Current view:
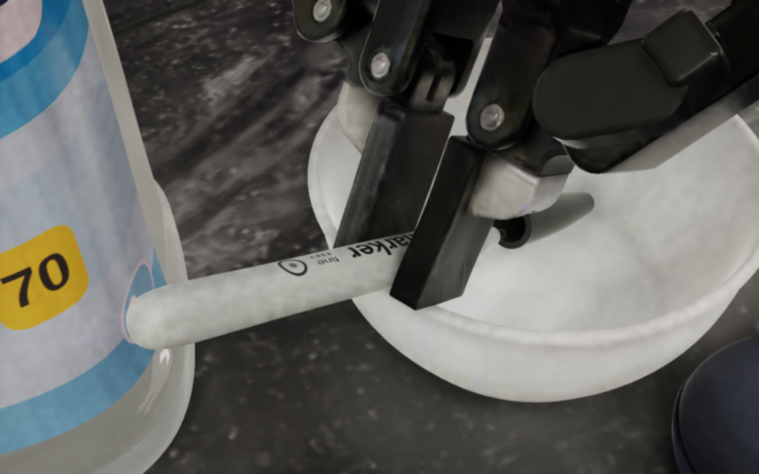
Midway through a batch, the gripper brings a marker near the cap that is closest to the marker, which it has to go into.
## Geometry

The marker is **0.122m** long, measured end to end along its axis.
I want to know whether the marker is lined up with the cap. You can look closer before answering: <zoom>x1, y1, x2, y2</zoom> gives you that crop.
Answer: <zoom>460, 160, 560, 260</zoom>
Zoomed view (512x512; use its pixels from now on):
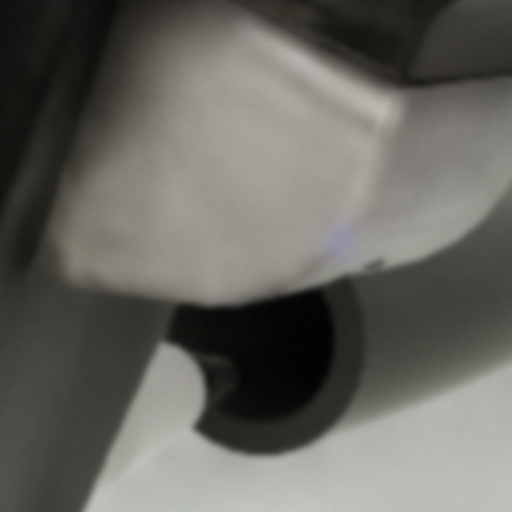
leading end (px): x=229, y=373
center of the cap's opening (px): x=253, y=333
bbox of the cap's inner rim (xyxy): [175, 245, 334, 421]
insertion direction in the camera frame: [0.60, -0.15, 0.79]
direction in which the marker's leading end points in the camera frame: [0.59, -0.12, 0.80]
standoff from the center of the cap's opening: 0.8 mm
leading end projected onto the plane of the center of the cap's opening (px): x=237, y=371
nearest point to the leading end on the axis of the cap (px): x=246, y=336
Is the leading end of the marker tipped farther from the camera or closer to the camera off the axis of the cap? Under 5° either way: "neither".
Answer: neither
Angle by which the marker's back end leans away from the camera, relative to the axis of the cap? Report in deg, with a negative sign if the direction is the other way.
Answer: -2
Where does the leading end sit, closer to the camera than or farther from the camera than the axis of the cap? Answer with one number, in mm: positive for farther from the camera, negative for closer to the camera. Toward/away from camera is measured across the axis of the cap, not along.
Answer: 1.6
